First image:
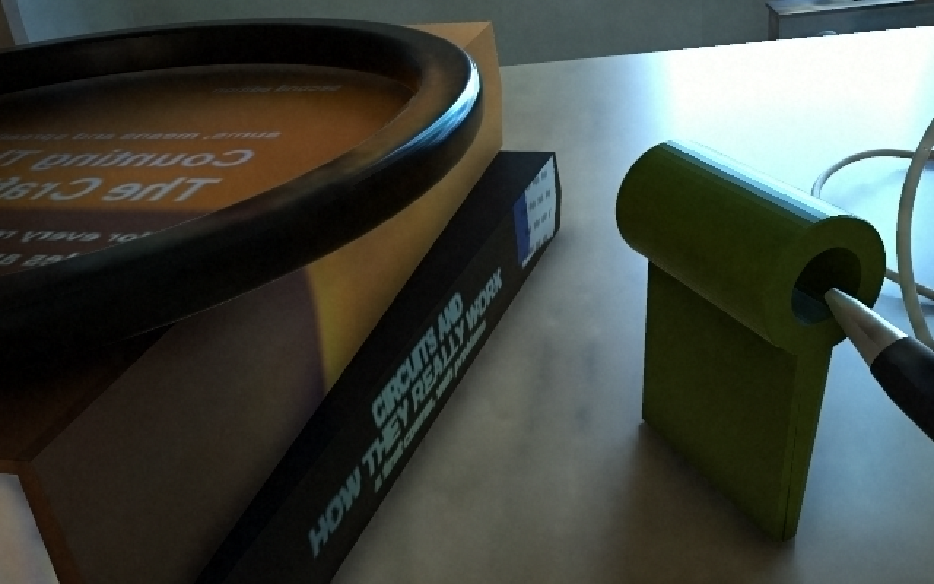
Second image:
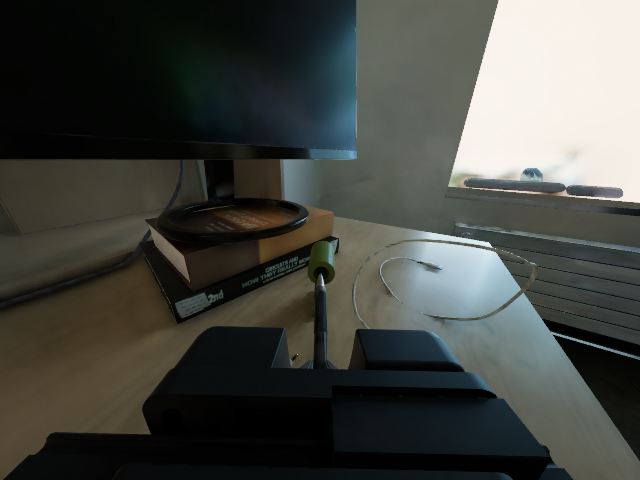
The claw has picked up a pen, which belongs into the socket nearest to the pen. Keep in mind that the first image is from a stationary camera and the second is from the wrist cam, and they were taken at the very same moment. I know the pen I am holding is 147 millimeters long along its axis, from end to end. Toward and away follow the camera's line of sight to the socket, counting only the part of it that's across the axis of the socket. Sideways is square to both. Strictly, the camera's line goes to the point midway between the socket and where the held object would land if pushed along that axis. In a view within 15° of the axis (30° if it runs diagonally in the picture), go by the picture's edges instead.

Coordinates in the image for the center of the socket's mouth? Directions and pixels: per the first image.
(826, 288)
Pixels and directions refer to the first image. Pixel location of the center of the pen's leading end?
(830, 293)
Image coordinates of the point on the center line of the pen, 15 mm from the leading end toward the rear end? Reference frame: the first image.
(887, 351)
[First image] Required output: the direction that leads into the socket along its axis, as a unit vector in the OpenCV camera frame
[-0.38, -0.39, 0.84]
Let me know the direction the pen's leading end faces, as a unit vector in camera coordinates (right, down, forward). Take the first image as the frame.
[-0.42, -0.66, 0.62]
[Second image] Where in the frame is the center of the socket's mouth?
(321, 273)
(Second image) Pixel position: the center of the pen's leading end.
(320, 274)
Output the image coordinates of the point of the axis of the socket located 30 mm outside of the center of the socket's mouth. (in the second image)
(320, 292)
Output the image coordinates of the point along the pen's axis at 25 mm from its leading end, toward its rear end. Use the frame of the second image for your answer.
(320, 296)
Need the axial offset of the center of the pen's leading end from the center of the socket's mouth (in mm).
1.7
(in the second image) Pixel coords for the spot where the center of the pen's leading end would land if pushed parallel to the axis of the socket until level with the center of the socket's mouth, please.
(320, 273)
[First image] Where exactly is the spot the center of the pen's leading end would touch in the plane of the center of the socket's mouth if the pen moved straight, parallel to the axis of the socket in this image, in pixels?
(823, 289)
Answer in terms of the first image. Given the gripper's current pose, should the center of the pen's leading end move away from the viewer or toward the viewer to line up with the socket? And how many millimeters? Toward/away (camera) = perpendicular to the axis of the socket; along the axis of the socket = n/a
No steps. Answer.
0.5 mm away
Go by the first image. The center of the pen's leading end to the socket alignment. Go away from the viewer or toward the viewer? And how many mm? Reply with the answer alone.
0.5 mm away
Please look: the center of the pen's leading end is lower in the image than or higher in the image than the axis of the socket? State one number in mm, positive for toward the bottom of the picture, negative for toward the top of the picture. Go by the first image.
0.5
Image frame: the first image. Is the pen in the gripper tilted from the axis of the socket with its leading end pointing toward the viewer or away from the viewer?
Toward
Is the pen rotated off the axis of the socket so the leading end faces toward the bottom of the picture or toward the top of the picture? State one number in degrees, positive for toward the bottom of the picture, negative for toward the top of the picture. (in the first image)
-14.6
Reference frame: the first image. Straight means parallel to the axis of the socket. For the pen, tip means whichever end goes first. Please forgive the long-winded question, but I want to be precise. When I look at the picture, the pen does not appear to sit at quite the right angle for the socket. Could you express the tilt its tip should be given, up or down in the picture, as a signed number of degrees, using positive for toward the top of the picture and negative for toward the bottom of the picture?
-14.6°
